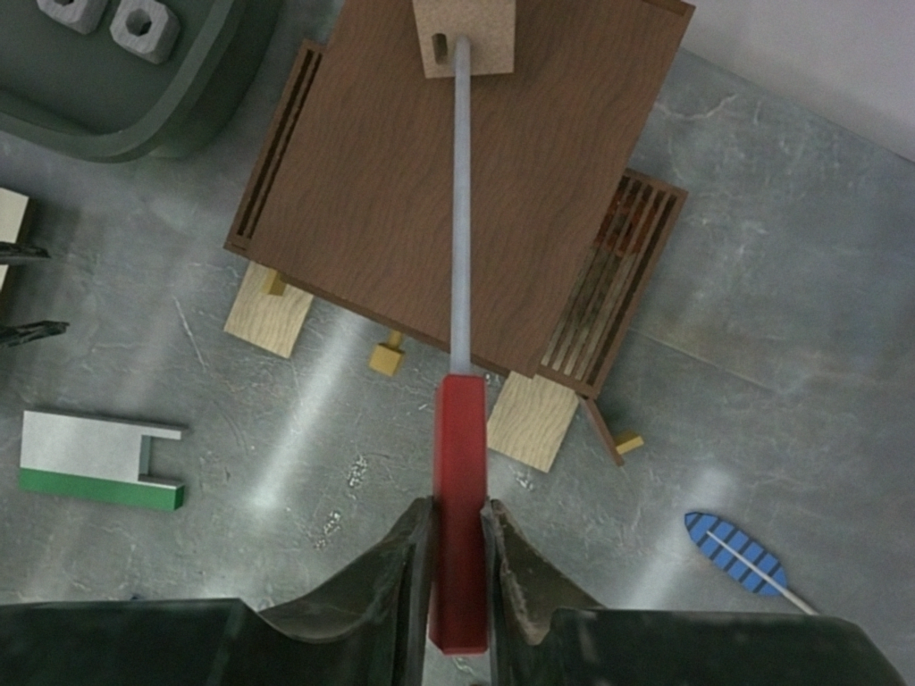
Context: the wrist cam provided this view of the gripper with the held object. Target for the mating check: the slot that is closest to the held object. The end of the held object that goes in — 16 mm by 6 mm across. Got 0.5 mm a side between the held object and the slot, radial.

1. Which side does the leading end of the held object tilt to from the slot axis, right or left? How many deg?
1 degree right
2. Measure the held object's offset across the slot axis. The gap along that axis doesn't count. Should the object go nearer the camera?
No
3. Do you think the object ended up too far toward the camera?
Yes
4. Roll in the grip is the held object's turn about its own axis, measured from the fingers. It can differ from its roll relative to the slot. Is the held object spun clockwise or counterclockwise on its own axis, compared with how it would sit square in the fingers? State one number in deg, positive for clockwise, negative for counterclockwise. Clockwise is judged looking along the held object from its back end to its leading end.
15
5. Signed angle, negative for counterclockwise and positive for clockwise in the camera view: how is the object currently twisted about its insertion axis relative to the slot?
17°
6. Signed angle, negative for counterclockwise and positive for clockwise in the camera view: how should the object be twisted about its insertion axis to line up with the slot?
-17°
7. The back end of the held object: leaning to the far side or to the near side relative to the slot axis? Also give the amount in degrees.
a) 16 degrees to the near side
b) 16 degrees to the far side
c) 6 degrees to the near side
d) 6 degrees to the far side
c
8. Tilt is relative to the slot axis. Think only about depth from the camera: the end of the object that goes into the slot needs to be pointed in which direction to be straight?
Toward the camera
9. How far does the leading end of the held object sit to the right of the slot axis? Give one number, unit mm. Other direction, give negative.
9.7
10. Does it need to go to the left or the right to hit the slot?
left
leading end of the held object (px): (460, 52)
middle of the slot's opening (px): (440, 49)
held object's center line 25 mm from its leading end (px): (460, 88)
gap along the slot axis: 2.9 mm
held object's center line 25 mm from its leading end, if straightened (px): (460, 93)
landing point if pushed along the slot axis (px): (460, 47)
